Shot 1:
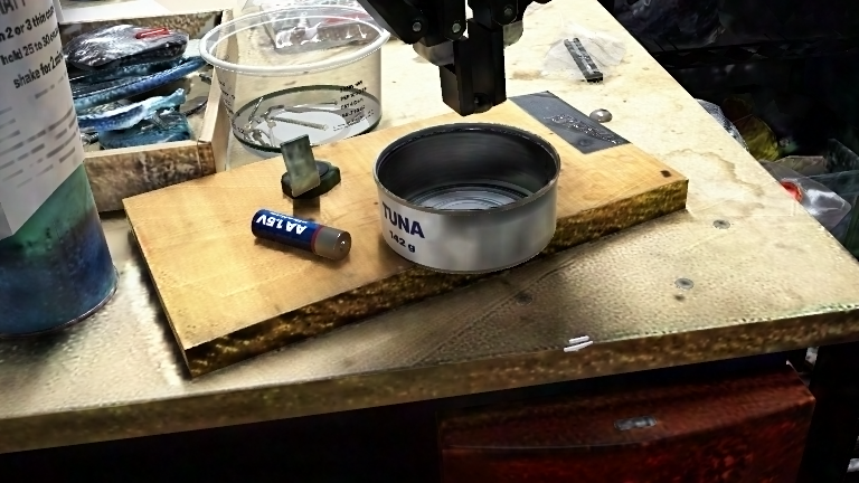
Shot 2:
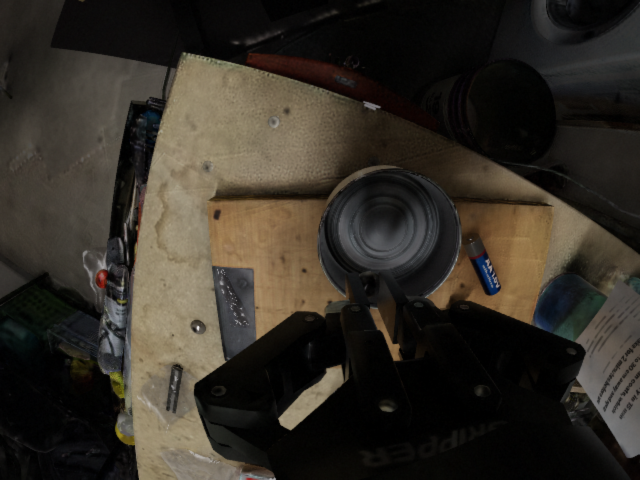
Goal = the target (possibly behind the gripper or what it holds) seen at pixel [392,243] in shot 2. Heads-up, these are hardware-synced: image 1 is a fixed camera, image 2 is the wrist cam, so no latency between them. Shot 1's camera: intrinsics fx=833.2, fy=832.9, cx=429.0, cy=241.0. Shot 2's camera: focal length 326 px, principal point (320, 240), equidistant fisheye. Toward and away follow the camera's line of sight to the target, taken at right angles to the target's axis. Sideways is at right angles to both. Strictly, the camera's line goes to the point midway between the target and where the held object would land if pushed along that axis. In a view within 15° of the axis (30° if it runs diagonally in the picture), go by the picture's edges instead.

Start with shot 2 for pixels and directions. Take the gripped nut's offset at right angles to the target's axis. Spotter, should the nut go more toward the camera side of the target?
Yes
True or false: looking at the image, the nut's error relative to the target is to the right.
False
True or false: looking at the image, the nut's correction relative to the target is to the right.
True
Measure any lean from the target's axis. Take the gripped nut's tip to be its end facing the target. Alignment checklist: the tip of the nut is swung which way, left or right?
left
